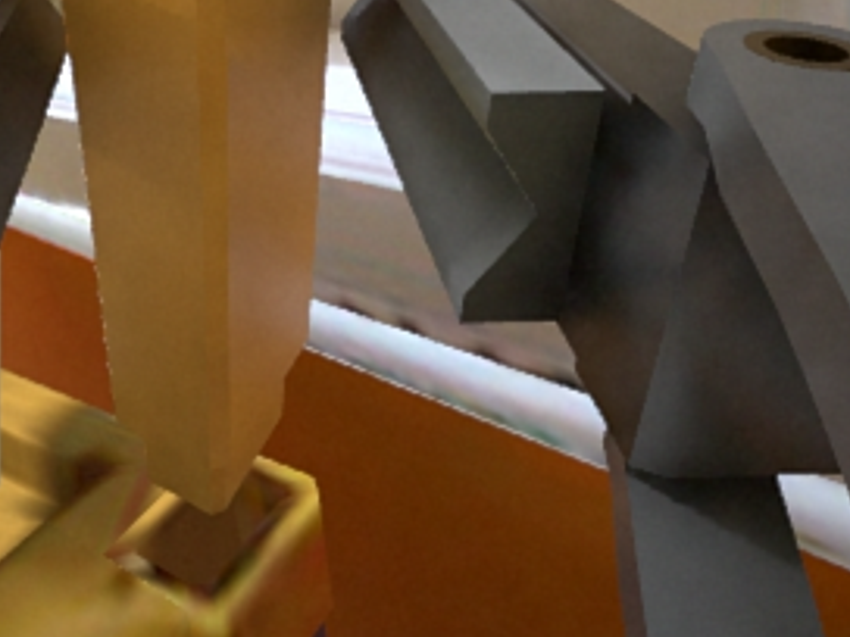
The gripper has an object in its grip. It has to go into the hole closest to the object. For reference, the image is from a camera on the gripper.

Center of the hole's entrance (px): (211, 518)
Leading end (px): (216, 440)
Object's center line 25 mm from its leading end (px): (214, 349)
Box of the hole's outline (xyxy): [127, 458, 292, 591]
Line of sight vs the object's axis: 35 degrees
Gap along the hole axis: 12 mm
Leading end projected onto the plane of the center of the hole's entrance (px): (225, 494)
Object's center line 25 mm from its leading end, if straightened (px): (195, 322)
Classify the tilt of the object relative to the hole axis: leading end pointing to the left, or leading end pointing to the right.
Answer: Left
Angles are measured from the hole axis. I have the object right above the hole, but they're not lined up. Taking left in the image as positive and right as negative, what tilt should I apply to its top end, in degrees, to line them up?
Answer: 5°
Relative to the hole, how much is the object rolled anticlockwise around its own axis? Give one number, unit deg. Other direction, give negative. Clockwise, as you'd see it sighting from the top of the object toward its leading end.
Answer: +7
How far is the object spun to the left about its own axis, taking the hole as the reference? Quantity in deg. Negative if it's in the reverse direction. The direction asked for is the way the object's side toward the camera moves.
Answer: -7
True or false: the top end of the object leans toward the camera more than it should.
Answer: True
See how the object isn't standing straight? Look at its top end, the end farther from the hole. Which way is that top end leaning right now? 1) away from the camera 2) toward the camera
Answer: 2
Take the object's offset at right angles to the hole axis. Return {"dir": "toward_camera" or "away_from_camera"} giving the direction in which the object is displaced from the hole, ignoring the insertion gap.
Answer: {"dir": "away_from_camera"}
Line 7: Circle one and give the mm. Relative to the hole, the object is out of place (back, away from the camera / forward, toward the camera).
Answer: Back, away from the camera, 5 mm
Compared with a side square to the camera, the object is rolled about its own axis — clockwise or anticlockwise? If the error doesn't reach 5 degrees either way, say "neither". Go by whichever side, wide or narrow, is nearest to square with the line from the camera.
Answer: Clockwise
